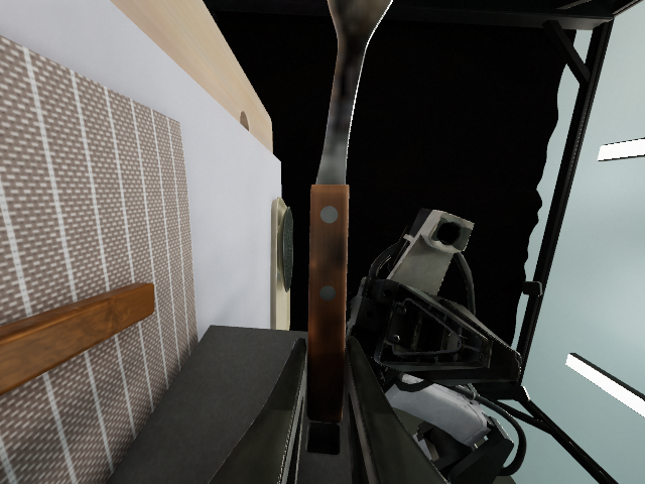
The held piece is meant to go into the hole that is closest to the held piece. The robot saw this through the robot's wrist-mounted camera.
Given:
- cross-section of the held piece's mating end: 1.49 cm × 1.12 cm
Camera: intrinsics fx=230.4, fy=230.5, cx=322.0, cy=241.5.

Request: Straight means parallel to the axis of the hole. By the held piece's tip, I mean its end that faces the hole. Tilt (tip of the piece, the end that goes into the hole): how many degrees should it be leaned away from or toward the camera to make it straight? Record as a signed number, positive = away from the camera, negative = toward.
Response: 12°
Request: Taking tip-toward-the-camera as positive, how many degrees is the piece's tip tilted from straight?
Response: 12 degrees
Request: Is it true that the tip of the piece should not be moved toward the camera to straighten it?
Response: Yes
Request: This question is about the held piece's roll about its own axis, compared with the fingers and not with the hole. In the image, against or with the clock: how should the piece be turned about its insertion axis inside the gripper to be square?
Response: against the clock
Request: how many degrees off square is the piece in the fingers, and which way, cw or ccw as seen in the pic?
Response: 5° cw
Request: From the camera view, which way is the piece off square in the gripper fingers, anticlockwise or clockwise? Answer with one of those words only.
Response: clockwise
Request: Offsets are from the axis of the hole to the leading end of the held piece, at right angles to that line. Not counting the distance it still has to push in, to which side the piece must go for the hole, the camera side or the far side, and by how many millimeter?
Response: To the camera side, 0.7 mm.
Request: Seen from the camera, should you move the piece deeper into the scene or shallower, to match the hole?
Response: Shallower
